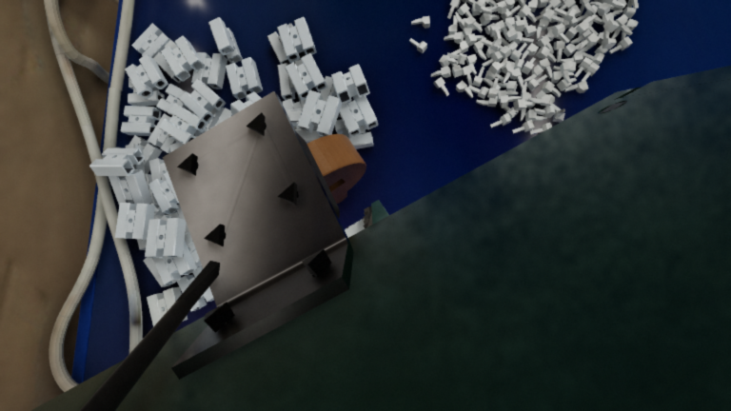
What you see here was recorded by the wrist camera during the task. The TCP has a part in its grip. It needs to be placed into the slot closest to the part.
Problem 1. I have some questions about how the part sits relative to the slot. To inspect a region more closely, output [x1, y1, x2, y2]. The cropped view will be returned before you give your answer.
[300, 150, 410, 260]
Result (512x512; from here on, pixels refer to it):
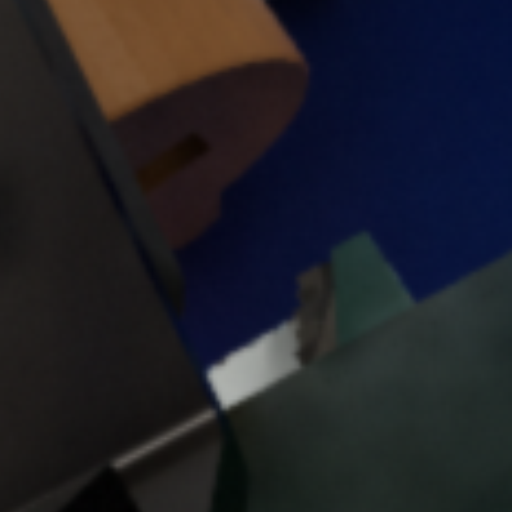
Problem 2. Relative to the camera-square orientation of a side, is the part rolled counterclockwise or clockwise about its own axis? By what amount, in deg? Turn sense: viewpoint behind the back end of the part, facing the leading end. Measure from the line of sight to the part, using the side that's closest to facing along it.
9° counterclockwise
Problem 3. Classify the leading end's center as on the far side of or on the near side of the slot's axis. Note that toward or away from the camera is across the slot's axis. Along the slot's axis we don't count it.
near side
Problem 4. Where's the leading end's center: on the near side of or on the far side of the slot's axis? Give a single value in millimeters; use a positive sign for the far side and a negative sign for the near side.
-5
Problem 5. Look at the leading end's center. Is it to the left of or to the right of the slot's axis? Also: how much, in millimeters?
2 mm right
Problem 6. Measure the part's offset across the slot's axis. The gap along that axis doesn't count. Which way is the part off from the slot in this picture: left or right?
right
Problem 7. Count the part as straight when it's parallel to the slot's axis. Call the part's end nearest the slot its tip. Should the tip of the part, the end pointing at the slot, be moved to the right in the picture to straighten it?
No
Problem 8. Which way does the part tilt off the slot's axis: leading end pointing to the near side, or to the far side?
far side
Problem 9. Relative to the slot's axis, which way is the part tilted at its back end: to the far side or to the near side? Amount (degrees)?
7° to the near side
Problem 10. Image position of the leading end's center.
(249, 355)
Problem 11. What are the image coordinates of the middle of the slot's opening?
(121, 197)
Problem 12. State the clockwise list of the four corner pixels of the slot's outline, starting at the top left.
(26, 248), (194, 131), (212, 148), (51, 258)
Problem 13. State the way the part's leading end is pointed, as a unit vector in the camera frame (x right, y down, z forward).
[-0.45, -0.84, 0.31]
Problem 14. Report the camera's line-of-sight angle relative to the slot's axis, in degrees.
74
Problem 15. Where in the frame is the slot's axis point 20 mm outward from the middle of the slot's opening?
(221, 354)
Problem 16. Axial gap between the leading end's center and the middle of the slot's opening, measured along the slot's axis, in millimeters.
23 mm
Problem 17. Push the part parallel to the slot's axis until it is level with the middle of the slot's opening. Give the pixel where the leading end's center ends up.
(132, 173)
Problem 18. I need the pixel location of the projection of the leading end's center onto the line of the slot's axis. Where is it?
(234, 374)
